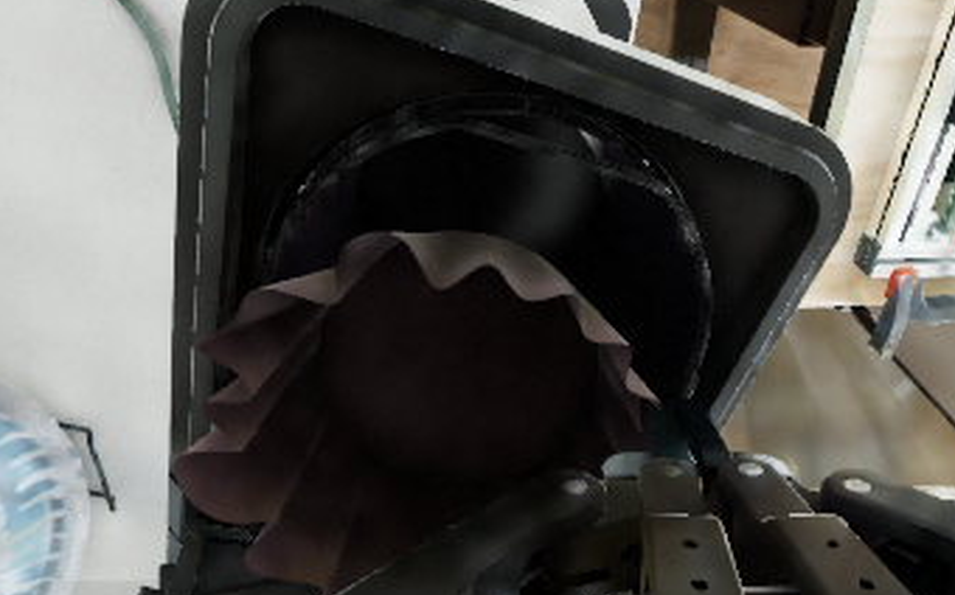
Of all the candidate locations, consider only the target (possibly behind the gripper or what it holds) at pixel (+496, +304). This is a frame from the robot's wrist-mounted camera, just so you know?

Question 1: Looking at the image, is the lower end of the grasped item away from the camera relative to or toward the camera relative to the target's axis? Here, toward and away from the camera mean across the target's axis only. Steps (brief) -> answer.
Leading end at [461, 367], target at [496, 304]
Gap along the axis ≈ 11.4 mm
Pushed straight in, it lands at [461, 348]
Its miss has a component of 42.2 px away from the camera
Scale that way ≈ 2.49 px/mm
Offset = 42.2 / 2.49 = 16.9 mm
=> Away
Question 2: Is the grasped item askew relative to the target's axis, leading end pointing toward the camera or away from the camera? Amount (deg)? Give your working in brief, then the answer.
If it were straight, the grasped item would be seen about 37° from end-on
It's seen about 24° from end-on
Its tail end leans 37 - 24 = 13° toward the camera, so its leading end points away from the camera
=> 13° away
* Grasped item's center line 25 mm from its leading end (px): [457, 402]
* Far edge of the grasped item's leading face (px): [467, 483]
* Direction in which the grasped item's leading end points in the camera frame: [-0.11, -0.41, 0.91]
